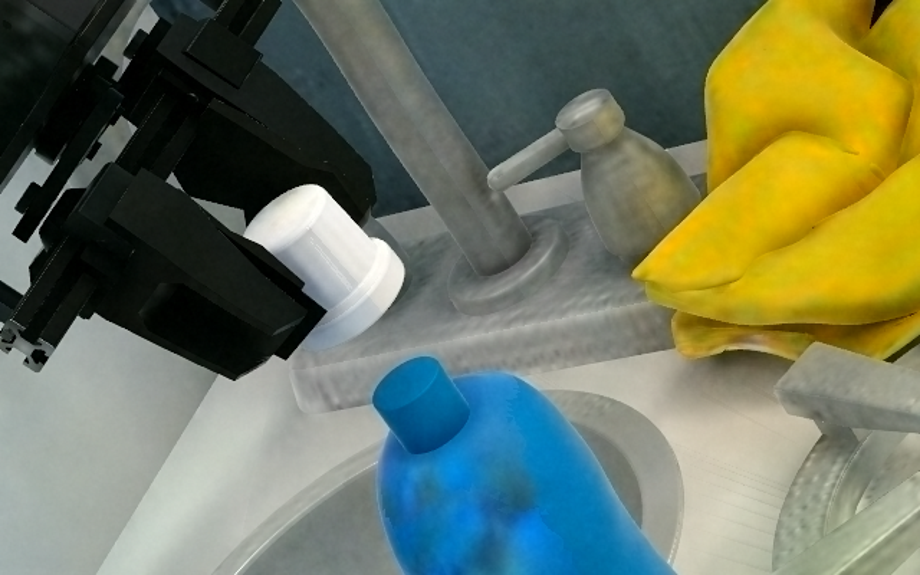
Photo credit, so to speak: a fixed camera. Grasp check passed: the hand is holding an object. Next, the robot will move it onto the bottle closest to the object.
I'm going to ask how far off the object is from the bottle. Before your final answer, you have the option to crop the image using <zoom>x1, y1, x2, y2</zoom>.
<zoom>250, 120, 540, 410</zoom>
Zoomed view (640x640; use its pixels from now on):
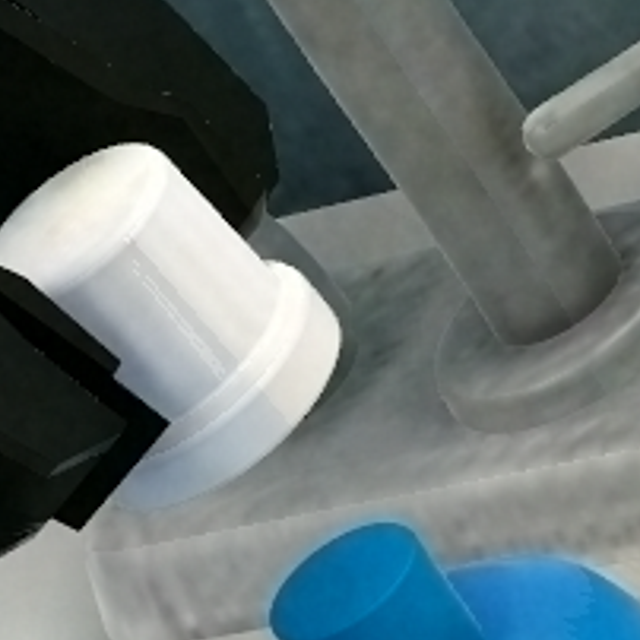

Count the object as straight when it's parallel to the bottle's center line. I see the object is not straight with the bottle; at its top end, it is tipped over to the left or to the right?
It is tipped to the left.

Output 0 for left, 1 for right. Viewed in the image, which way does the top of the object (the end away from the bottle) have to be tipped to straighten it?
1

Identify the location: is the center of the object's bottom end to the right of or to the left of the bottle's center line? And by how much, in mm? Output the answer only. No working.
0.3 mm right

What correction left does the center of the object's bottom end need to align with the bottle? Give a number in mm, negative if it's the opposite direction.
0.3

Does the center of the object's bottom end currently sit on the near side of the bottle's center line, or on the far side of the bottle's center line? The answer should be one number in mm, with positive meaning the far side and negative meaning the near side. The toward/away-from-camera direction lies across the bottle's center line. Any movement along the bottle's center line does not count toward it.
0.6

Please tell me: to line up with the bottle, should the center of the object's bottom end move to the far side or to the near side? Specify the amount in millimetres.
0.6 mm to the near side
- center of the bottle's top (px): (340,579)
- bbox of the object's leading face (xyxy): [106, 304, 343, 514]
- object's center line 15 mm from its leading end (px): (124,289)
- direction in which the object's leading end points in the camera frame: [0.56, 0.69, 0.46]
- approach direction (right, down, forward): [0.50, 0.73, 0.46]
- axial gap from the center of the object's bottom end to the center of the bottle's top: 20.3 mm
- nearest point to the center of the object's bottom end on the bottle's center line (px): (223,412)
